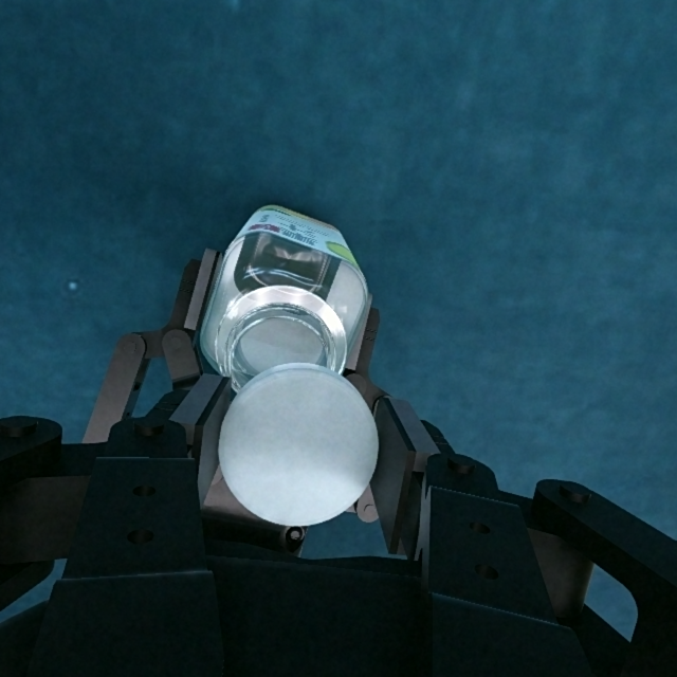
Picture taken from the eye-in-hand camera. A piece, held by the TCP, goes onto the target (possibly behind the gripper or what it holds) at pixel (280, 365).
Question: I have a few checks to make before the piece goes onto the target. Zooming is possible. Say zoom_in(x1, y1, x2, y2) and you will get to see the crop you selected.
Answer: zoom_in(110, 300, 400, 590)
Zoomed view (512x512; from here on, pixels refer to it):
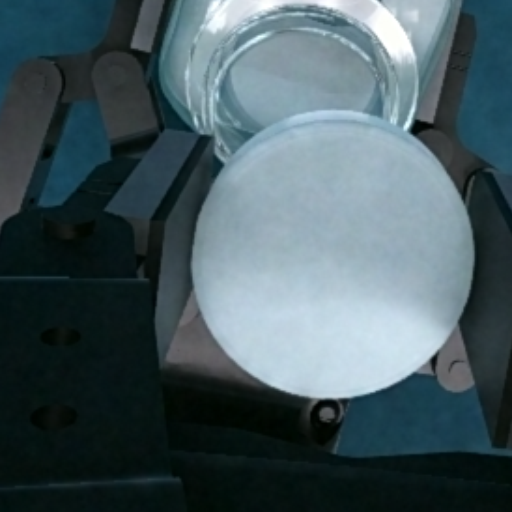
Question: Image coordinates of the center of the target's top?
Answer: (300, 114)
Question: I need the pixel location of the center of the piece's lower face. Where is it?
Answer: (333, 241)
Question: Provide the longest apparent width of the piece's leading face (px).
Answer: 266 px
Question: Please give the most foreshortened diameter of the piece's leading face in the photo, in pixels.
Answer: 259 px
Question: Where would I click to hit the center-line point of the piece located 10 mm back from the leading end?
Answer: (334, 258)
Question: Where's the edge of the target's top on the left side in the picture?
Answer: (206, 109)
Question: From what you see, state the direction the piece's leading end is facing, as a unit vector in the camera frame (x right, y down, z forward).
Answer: [-0.09, -0.05, 0.99]
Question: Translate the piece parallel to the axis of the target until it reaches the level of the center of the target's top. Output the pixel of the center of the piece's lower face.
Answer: (334, 152)
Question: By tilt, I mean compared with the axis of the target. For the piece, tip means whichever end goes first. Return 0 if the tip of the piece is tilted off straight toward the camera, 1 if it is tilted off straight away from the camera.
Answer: 1
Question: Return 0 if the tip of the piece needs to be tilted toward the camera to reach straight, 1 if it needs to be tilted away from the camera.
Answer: 0
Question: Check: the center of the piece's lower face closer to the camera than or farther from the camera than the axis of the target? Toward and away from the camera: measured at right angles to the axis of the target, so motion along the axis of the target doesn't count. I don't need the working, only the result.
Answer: farther
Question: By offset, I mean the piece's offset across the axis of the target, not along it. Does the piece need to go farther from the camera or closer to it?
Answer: Closer to the camera, by 7.1 mm.
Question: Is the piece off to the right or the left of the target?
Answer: It's off to the right.
